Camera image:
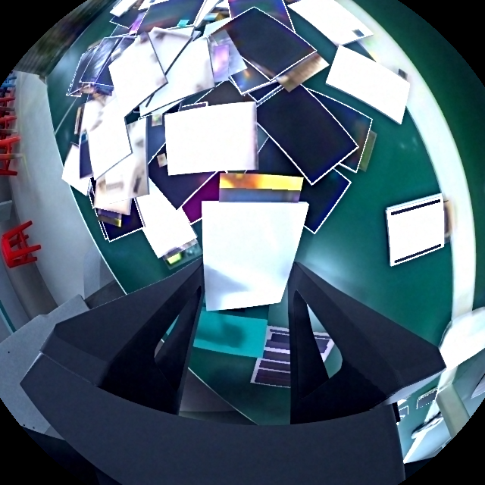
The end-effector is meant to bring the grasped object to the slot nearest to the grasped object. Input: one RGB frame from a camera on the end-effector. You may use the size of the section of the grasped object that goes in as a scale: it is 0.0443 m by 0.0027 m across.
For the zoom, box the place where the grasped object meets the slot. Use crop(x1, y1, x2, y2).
crop(170, 120, 390, 340)
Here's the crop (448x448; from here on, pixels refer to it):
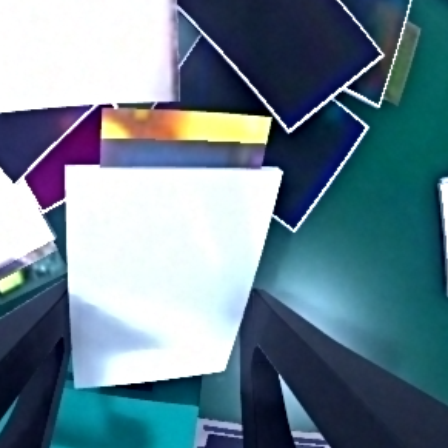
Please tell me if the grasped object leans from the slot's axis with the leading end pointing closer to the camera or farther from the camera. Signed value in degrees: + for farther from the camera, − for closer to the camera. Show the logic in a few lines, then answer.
Leading end at (151, 377)
50 mm back along its center line: (175, 226)
If it were straight, that would be at (146, 224)
The difference has a component of 3.1 px closer to the camera
At about 2.54 px/mm, that's 3.1 / 2.54 = 1.2 mm
Its rear end leans asin(1.2 / 50) = 1° that way, so its leading end points farther from the camera
Answer: 1
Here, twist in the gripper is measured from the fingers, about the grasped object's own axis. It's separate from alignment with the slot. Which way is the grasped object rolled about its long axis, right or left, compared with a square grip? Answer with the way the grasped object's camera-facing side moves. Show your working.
Across its leading end, its midline runs from (76, 385) to (221, 368)
Square in the fingers, that would run from (77, 368) to (225, 383)
So it's rolled about 16° right
Answer: right
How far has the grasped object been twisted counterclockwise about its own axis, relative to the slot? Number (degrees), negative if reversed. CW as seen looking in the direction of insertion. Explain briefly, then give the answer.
Across its leading end, its midline runs from (76, 385) to (221, 368)
Matched to the slot, that would run from (78, 362) to (225, 390)
So it's rolled about 22° counterclockwise
Answer: 22
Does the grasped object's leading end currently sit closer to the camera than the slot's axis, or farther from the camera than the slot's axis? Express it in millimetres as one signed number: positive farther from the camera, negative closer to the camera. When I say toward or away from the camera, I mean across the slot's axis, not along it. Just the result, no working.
-11.6
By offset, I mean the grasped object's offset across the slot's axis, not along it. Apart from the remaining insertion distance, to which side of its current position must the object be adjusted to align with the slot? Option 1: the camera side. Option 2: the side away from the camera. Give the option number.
2
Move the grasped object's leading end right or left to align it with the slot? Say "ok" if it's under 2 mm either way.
left
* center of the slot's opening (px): (83, 378)
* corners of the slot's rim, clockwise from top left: (22, 363), (153, 383), (151, 391), (19, 370)
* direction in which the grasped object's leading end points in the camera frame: [-0.09, 0.83, 0.55]
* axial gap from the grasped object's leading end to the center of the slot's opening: 10.6 mm
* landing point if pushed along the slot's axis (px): (152, 398)
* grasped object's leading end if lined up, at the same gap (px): (78, 356)
